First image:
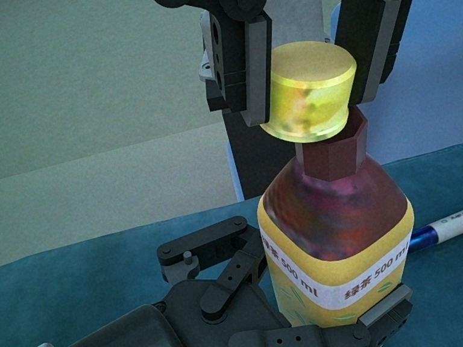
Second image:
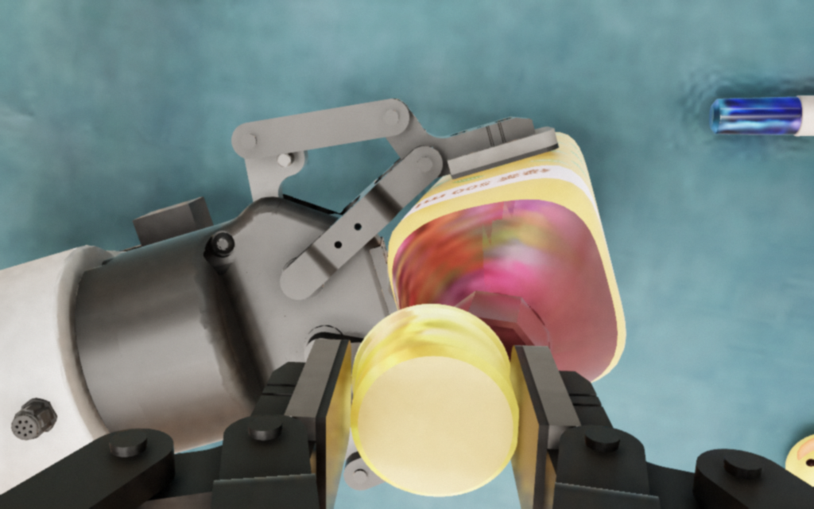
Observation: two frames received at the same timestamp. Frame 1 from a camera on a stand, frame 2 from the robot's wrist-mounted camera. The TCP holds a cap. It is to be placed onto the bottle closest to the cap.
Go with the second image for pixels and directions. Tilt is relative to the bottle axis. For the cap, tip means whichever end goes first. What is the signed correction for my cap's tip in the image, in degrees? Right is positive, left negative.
9°
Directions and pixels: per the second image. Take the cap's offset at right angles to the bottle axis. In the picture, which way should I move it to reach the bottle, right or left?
right
